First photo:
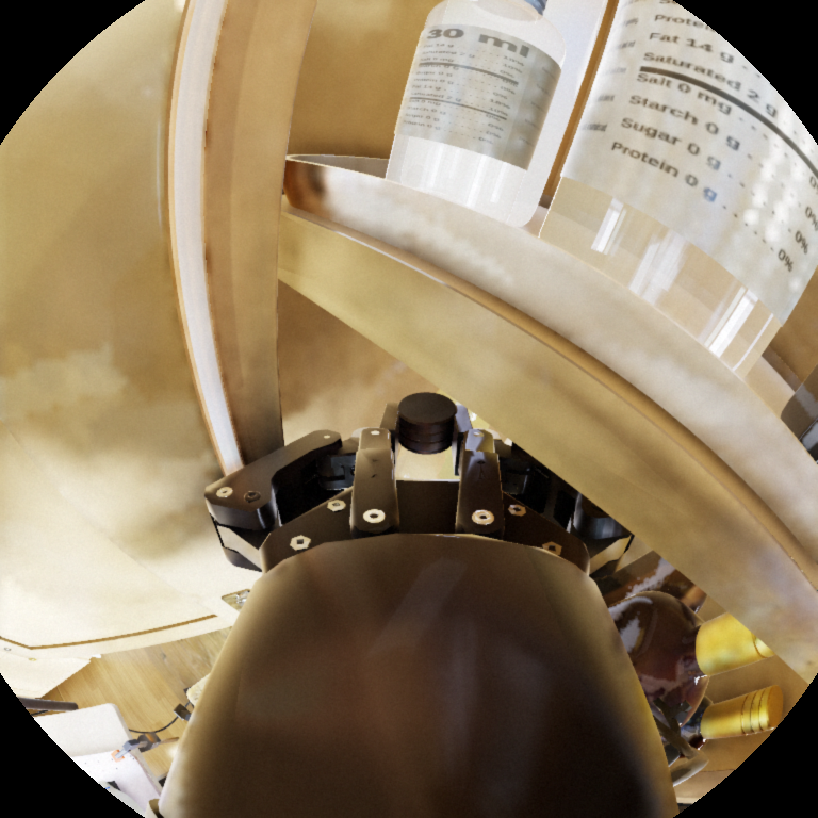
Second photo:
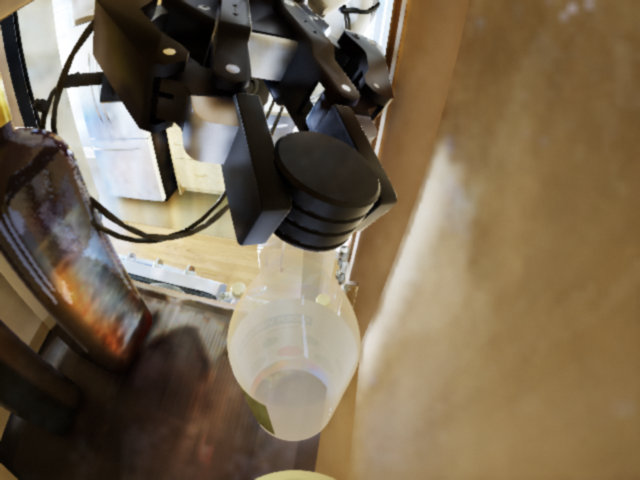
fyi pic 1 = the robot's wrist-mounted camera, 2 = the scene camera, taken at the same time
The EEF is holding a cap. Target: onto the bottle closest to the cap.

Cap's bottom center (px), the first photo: (426, 436)
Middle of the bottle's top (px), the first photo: (423, 453)
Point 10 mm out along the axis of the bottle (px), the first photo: (428, 442)
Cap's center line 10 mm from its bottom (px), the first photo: (426, 420)
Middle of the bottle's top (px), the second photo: (296, 247)
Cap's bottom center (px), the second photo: (305, 210)
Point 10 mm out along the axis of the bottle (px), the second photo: (297, 223)
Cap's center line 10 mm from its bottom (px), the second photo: (318, 185)
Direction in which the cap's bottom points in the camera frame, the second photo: [-0.38, 0.61, 0.70]
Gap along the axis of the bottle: 14 mm
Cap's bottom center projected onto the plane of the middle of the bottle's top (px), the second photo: (303, 245)
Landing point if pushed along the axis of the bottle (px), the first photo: (419, 452)
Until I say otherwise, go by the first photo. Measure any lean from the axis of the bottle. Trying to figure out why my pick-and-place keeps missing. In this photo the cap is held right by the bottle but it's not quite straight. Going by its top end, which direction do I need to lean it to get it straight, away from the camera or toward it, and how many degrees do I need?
Toward the camera, 9°
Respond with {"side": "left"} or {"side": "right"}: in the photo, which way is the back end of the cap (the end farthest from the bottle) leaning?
{"side": "left"}
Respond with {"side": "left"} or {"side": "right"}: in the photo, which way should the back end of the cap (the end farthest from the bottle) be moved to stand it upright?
{"side": "right"}
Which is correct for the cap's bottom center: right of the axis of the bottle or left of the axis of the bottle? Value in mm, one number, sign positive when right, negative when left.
-2
